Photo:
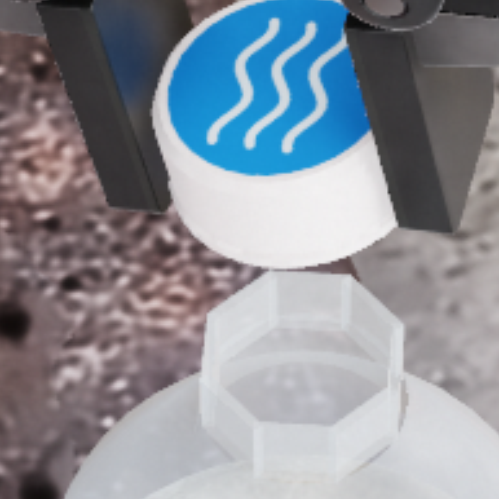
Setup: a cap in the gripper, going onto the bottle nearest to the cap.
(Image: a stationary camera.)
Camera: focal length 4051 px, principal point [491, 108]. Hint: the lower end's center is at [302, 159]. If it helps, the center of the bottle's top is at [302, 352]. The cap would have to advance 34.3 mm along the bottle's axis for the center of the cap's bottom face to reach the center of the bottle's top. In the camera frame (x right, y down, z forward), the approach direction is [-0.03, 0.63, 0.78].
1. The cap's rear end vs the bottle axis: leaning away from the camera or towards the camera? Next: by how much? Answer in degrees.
away, 0.5°
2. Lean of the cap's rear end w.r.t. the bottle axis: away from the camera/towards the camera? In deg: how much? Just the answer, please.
away, 0.5°
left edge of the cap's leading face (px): [169, 175]
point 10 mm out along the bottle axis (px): [302, 304]
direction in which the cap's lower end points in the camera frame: [0.15, 0.62, 0.77]
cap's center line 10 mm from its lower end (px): [286, 106]
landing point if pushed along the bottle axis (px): [303, 331]
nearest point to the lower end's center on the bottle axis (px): [301, 180]
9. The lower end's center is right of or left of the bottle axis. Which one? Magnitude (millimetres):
0 mm
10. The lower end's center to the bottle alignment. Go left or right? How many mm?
0 mm
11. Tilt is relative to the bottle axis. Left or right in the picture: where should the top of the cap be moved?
Right
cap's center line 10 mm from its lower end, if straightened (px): [302, 105]
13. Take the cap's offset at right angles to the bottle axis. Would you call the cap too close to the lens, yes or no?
No
